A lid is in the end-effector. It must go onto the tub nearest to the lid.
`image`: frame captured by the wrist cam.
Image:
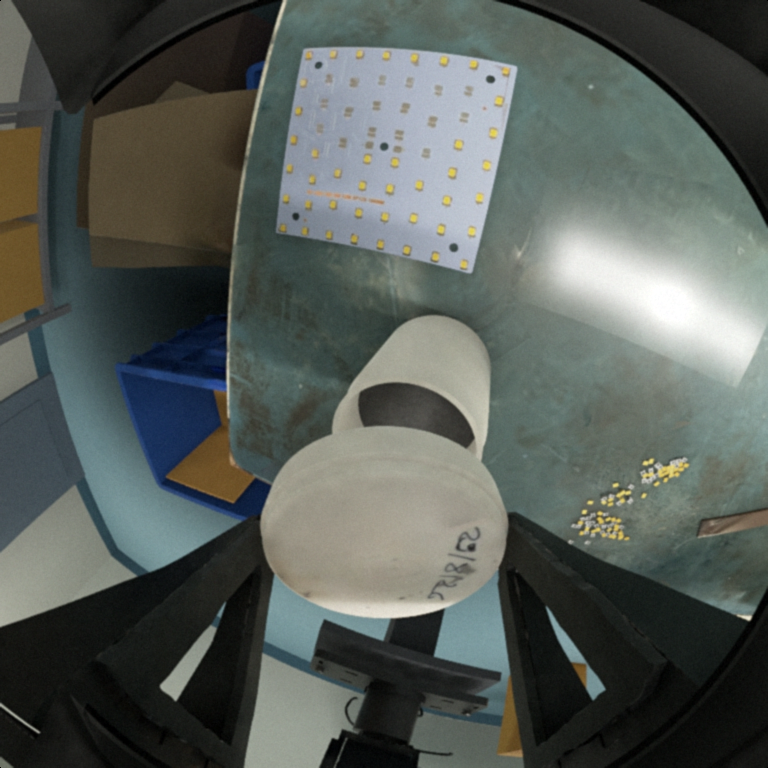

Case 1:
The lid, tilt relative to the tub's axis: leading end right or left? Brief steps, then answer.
Leading end at [384, 519]
10 mm back along its center line: [384, 547]
If it were straight, that would be at [373, 546]
The difference has a component of 10.4 px right
At about 3.95 px/mm, that's 10.4 / 3.95 = 2.6 mm
Its back end leans asin(2.6 / 10) = 15° that way, so its leading end points left
So: Left

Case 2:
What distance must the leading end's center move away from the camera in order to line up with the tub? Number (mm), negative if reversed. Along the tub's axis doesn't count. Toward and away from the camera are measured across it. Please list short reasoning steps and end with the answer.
Leading end at [384, 519], tub at [404, 447]
Gap along the axis ≈ 33.6 mm
Pushed straight on, it lands at [411, 448]
Its miss has a component of 1.7 px towards the camera
Scale that way ≈ 2.29 px/mm
Offset = 1.7 / 2.29 = 0.7 mm
So: +0.7

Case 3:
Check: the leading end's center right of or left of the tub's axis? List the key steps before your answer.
Leading end at [384, 519], tub at [404, 447]
Gap along the axis ≈ 33.6 mm
Pushed straight on, it lands at [411, 448]
Its miss has a component of 7.5 px right
Scale that way ≈ 2.93 px/mm
Offset = 7.5 / 2.93 = 2.6 mm
So: Right

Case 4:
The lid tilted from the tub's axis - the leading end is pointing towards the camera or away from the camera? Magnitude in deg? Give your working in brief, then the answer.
Leading end at [384, 519]
10 mm back along its center line: [384, 547]
If it were straight, that would be at [373, 546]
The difference has a component of 1.7 px towards the camera
At about 2.25 px/mm, that's 1.7 / 2.25 = 0.8 mm
Its back end leans asin(0.8 / 10) = 5° that way, so its leading end points away from the camera
So: Away, 5°
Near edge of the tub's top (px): [428, 382]
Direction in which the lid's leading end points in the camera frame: [0.01, -0.46, 0.89]
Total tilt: 16°
